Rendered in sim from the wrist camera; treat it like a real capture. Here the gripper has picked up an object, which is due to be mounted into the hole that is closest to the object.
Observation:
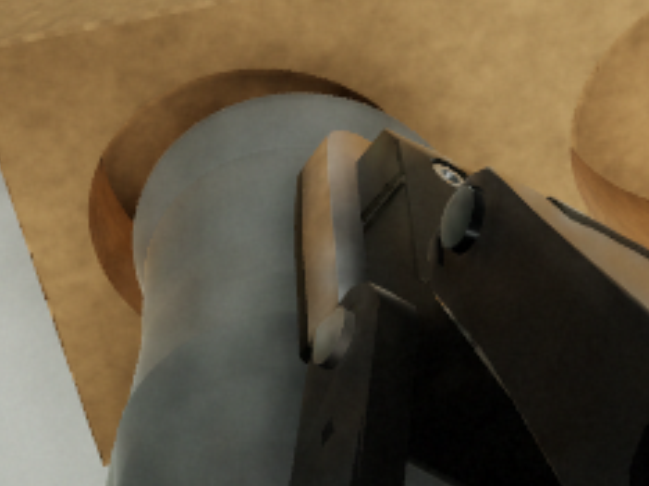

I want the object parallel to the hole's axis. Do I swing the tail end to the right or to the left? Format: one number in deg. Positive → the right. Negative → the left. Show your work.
Leading end at (301, 240)
30 mm back along its center line: (299, 387)
If it were straight, that would be at (305, 401)
The difference has a component of 6.6 px to the left
At about 8.88 px/mm, that's 6.6 / 8.88 = 0.7 mm
Its tail end leans asin(0.7 / 30) = 1° that way, so its leading end points to the right
=> 1
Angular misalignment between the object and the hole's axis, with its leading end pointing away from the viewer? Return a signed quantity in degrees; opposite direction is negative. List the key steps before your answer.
If it were straight, the object would be seen about 36° from end-on
It's seen about 33° from end-on
Its tail end leans 36 - 33 = 3° toward the viewer, so its leading end points away from the viewer
=> 3
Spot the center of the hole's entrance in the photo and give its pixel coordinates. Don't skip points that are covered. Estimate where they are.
(262, 220)
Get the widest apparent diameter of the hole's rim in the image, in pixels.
350 px
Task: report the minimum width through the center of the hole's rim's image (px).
289 px
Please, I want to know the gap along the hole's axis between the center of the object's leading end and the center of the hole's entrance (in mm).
4.2 mm
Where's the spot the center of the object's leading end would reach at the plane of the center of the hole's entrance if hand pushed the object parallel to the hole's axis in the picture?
(301, 221)
